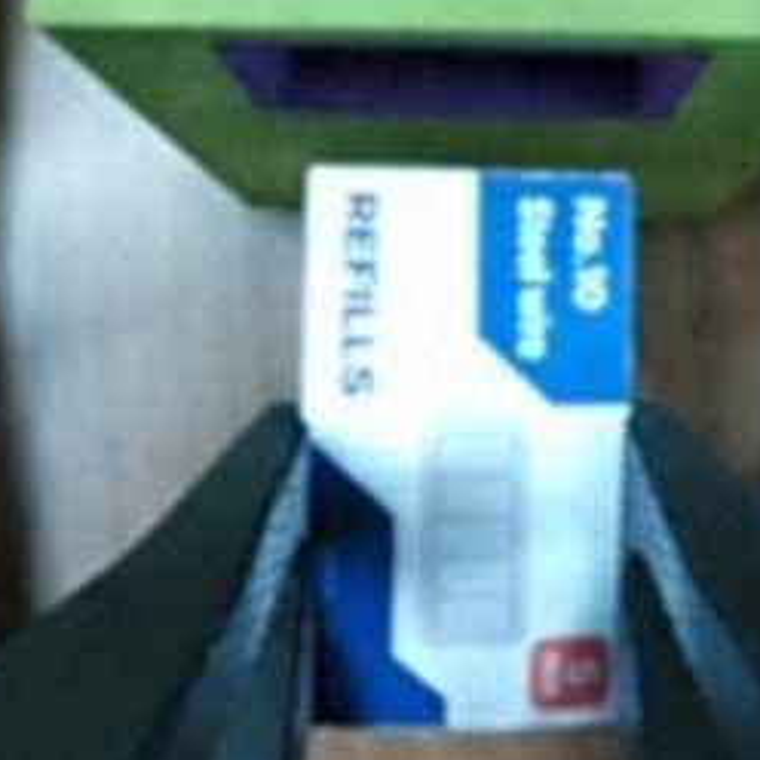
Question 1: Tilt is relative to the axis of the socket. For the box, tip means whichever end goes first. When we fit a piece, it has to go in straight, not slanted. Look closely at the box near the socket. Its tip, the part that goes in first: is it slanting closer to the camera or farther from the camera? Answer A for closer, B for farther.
A
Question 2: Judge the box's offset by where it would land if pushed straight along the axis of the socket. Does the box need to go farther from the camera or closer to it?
Closer to the camera, by 12.8 mm.
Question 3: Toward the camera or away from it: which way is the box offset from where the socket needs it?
Away
